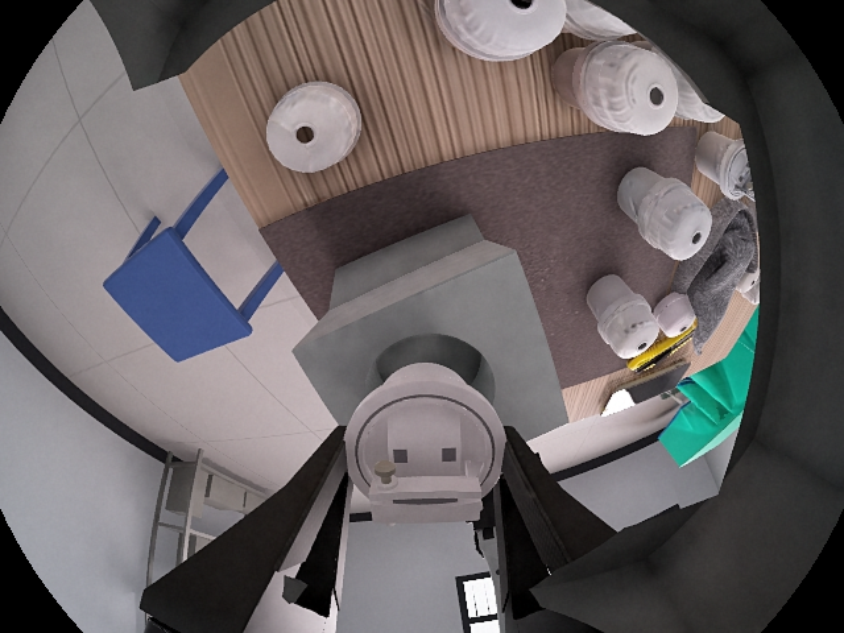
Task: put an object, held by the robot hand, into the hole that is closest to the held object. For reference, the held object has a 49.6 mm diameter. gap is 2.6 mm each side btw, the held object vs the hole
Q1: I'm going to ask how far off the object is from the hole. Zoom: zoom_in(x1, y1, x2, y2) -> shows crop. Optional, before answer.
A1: zoom_in(270, 300, 590, 620)
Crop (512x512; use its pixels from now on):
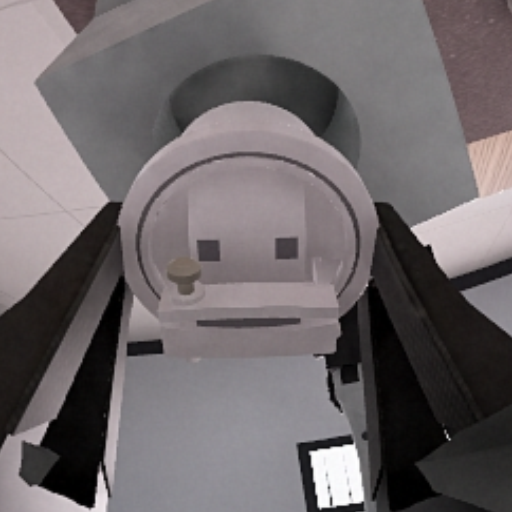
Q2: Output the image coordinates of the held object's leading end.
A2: [247, 174]
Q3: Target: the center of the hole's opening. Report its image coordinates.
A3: [256, 153]
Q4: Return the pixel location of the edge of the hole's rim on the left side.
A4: [152, 155]
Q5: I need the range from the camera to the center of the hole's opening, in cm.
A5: 13.4 cm
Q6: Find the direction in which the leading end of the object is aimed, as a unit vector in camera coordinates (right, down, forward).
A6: [0.01, -0.12, 0.99]
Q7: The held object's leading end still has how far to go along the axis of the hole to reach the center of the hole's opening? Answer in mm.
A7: 4.9 mm
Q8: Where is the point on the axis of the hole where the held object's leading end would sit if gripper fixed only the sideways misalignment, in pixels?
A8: [257, 163]
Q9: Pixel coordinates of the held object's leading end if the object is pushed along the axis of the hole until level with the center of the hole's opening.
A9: [247, 164]
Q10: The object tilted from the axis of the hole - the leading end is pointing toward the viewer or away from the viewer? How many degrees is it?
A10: 10° away
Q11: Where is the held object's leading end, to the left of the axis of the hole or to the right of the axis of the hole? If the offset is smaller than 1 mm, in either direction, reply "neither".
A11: left
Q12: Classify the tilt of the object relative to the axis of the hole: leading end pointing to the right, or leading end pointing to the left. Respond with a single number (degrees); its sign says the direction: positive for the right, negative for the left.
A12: 0
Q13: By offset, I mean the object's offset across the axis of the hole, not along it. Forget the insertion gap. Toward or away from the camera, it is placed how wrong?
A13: Too far away from the camera
